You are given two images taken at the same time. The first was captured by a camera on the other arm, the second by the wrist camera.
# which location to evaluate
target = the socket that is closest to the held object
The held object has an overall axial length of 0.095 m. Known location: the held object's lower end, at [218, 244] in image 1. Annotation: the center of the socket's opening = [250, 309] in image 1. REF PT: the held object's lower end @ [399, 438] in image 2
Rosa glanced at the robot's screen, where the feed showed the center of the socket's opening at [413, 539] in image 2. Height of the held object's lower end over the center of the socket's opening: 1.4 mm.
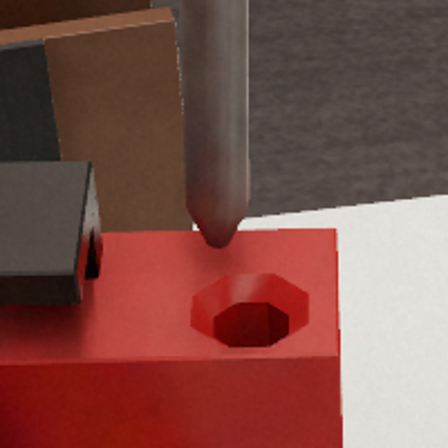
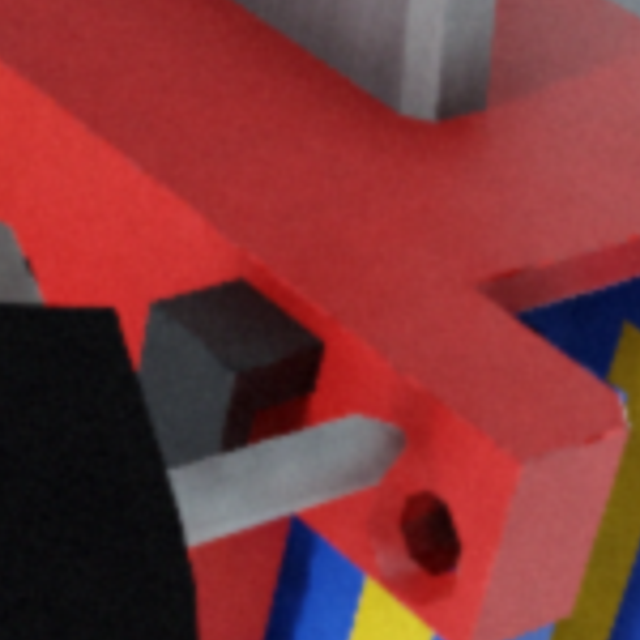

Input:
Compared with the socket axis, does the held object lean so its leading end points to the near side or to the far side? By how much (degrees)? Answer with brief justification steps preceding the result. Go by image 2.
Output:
If it were straight, the held object would be seen about 50° from end-on
It's seen about 46° from end-on
Its rear end leans 50 - 46 = 4° to the near side, so its leading end points to the far side
So: Far side, 4 degrees
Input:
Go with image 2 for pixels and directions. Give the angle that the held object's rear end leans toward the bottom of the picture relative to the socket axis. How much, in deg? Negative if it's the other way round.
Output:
0
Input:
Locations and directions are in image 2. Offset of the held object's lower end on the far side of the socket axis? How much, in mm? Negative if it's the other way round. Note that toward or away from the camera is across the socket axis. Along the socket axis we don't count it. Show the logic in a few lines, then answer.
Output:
Image 2: leading end at [399, 438], socket at [413, 539]
Image 1: leading end at [218, 244], socket at [250, 309]
Let g be the gap along the axis, d the offset away from image 2's camera, and s the offset downward in image 2
s ≈ -8.5 mm
In image 2 it looks -1.7 mm out along the axis: 0.77 g + 0.64 d + 0.02 s = -1.7
In image 1 it looks 6.7 mm out along the axis: 0.78 g - 0.42 d - 0.46 s = 6.7
Solving: g = 1.4 mm, d = -4.1 mm
So: -4.1
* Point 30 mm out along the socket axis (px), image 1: [231, 39]
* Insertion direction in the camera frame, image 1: [-0.01, 0.74, 0.67]
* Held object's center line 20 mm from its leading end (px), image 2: [225, 494]
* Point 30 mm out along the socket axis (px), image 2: [137, 638]
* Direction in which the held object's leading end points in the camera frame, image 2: [0.75, -0.25, 0.62]
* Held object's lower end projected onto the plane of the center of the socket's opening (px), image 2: [411, 434]
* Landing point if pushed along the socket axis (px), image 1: [219, 255]
